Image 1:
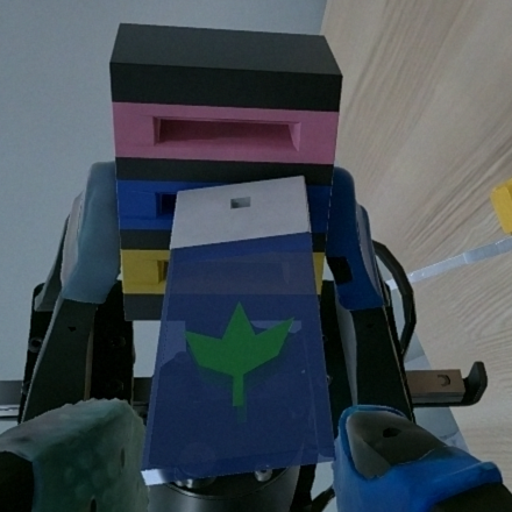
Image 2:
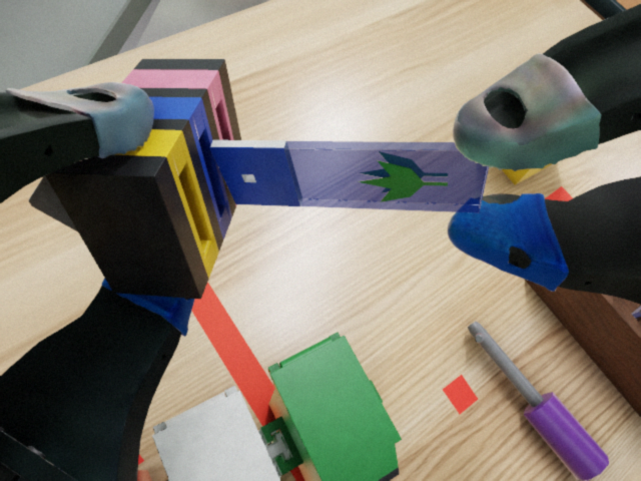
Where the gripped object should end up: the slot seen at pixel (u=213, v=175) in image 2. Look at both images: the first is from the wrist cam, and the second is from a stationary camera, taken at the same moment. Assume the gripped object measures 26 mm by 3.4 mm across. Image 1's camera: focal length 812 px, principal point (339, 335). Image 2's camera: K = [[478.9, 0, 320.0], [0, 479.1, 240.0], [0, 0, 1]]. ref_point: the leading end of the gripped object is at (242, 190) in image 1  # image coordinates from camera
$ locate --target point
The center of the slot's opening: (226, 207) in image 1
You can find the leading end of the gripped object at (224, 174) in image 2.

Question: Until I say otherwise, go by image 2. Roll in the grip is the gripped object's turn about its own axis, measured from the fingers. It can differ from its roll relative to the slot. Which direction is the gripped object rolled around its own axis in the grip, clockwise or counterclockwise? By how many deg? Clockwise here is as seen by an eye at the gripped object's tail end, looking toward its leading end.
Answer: Counterclockwise, 6°
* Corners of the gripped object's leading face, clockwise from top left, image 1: (177, 190), (304, 174), (306, 189), (181, 205)
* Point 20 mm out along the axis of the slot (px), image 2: (280, 177)
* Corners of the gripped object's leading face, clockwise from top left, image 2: (212, 139), (238, 196), (235, 204), (208, 147)
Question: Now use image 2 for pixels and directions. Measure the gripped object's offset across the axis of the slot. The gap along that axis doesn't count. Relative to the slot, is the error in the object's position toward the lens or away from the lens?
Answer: Away from the lens
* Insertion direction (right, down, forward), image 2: [-0.99, -0.05, 0.14]
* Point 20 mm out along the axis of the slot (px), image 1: (229, 254)
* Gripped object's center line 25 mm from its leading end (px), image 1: (241, 256)
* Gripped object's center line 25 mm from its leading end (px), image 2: (304, 176)
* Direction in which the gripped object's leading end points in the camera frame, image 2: [-0.98, -0.05, 0.21]
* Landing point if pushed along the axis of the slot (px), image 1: (241, 187)
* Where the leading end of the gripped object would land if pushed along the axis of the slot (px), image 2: (220, 174)
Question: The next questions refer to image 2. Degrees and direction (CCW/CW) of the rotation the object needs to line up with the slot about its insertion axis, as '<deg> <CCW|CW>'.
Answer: 11 CW
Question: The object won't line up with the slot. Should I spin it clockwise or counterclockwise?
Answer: Spin it 11° clockwise.
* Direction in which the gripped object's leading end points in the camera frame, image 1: [-0.09, -0.62, 0.78]
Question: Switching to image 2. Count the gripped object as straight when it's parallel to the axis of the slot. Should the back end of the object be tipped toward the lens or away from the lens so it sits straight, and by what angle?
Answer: Away from the lens, 4°
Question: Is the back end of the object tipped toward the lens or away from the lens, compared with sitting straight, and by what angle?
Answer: Toward the lens, 4°
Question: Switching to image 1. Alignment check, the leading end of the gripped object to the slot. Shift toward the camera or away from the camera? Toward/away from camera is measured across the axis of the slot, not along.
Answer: Away
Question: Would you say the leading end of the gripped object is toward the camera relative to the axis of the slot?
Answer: Yes
